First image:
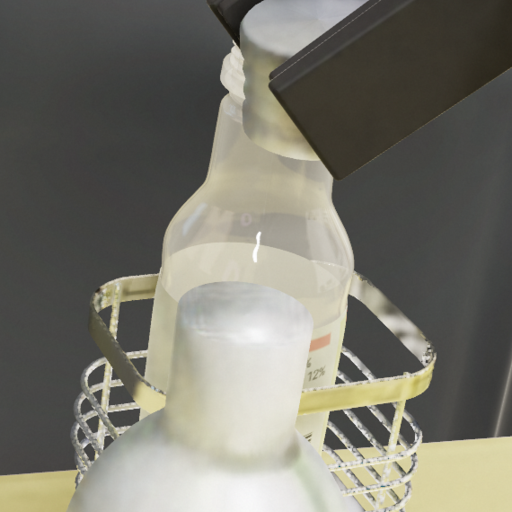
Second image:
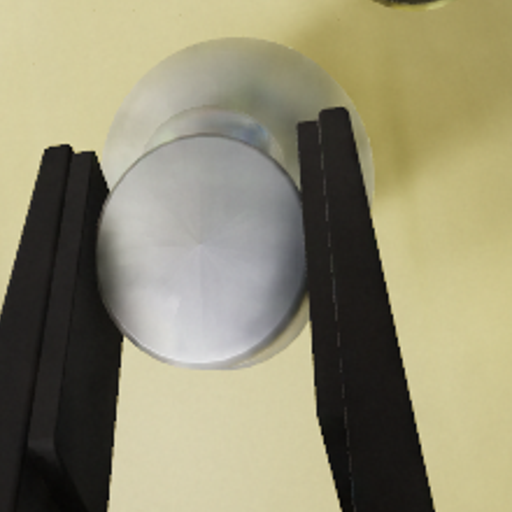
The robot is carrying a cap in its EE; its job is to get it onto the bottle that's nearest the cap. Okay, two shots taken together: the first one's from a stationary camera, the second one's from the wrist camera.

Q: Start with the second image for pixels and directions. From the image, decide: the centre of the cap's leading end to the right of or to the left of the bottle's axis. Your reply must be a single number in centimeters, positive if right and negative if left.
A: 0.7
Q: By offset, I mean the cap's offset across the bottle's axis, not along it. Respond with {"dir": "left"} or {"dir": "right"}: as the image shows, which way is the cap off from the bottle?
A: {"dir": "right"}
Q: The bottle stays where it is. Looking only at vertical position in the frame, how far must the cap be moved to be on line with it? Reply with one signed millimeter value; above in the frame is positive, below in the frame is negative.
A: +10 mm
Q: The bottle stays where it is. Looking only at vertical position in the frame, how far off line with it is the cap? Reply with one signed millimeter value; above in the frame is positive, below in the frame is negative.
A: -10 mm
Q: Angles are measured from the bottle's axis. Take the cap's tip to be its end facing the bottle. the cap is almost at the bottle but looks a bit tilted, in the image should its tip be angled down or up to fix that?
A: its tip should be angled up.
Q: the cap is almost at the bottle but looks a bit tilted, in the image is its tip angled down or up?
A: its tip is angled down.
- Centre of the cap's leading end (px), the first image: [318, 126]
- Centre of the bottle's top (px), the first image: [245, 314]
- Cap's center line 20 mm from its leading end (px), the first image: [318, 30]
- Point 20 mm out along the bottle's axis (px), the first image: [259, 224]
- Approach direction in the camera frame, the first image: [-0.12, 0.88, 0.46]
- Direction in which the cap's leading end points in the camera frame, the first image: [0.04, 0.84, 0.55]
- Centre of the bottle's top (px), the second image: [209, 181]
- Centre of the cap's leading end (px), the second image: [227, 261]
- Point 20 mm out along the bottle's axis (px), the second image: [196, 183]
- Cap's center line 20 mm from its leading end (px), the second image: [203, 246]
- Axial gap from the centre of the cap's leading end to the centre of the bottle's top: 3.8 cm
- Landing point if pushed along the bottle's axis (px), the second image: [246, 241]
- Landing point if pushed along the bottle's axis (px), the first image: [289, 298]
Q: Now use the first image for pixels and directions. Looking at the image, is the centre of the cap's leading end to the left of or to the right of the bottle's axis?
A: Right
